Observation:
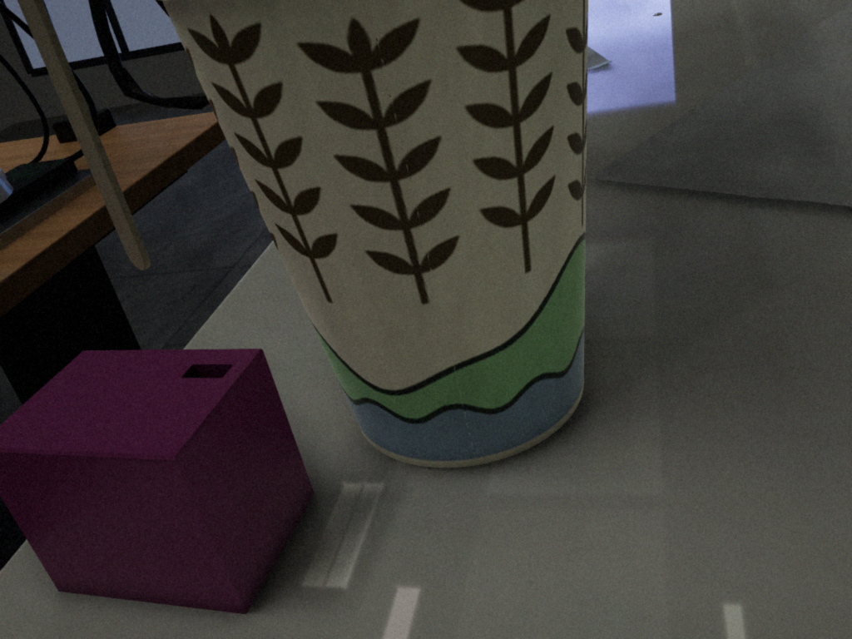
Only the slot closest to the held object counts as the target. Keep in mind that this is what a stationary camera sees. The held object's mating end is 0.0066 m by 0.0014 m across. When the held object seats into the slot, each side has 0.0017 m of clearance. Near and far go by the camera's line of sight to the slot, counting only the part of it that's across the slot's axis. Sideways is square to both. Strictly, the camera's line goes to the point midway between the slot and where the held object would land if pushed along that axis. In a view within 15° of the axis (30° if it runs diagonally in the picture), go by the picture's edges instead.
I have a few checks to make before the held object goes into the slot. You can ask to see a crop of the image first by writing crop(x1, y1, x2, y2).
crop(0, 130, 350, 480)
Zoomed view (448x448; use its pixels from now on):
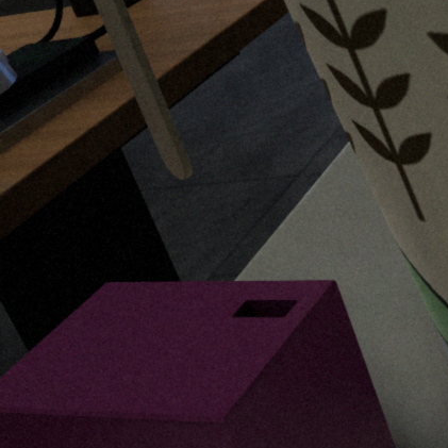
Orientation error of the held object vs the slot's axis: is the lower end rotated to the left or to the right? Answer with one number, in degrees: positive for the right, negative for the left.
0
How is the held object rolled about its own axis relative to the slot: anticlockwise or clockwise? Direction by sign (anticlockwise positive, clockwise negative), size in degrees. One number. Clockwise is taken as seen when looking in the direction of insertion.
-26
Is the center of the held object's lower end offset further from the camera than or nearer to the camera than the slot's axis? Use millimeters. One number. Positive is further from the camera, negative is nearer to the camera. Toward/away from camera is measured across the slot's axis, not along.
-0.1
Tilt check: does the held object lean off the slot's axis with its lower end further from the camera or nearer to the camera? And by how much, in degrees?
0°
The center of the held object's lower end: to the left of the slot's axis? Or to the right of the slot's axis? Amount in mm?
left, 3.7 mm
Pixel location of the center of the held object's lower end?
(183,177)
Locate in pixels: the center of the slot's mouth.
(264,308)
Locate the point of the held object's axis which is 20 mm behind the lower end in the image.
(129,51)
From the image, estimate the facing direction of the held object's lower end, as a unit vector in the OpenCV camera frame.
[0.20, 0.85, 0.49]
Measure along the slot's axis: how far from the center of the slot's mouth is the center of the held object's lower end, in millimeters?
25.5 mm
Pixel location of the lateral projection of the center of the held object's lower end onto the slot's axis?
(208,168)
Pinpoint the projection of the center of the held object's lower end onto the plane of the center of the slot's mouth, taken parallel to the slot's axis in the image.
(242,317)
